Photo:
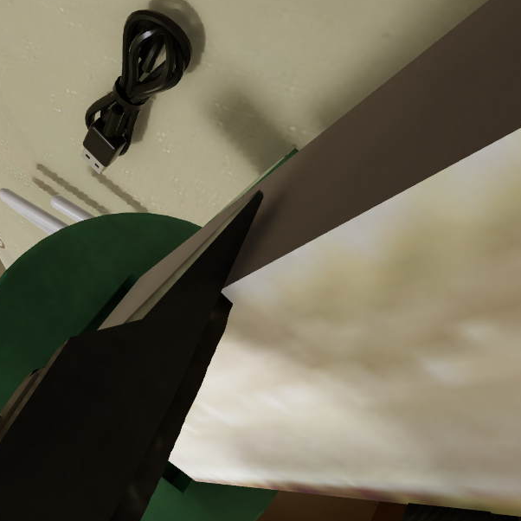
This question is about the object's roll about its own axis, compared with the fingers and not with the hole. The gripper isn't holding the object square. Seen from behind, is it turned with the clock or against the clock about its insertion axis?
It's turned with the clock.
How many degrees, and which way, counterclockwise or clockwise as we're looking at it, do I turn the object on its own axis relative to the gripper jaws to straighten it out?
6 degrees counterclockwise
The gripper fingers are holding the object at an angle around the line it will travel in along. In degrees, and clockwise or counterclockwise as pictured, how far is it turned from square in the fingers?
6 degrees, clockwise
